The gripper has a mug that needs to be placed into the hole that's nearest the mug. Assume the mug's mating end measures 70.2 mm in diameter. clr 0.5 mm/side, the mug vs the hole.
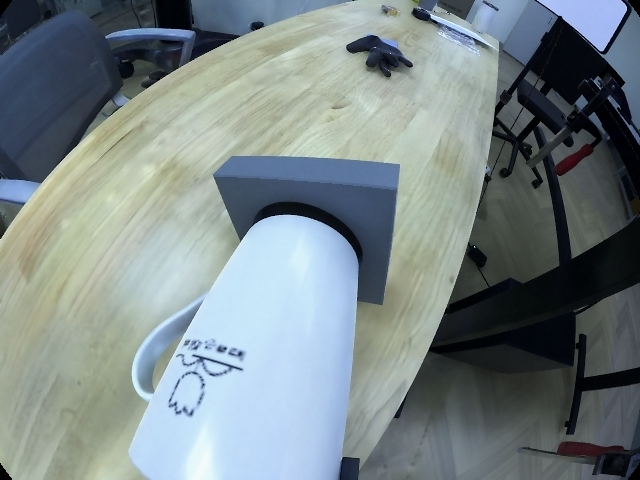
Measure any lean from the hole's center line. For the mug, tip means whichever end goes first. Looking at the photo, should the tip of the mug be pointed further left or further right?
It should be pointed further right.
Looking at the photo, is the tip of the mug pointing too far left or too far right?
It's pointing too far left.
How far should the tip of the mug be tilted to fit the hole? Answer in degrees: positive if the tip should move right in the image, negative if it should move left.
+5°
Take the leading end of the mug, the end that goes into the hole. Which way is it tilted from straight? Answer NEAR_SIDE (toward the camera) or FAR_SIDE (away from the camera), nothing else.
FAR_SIDE
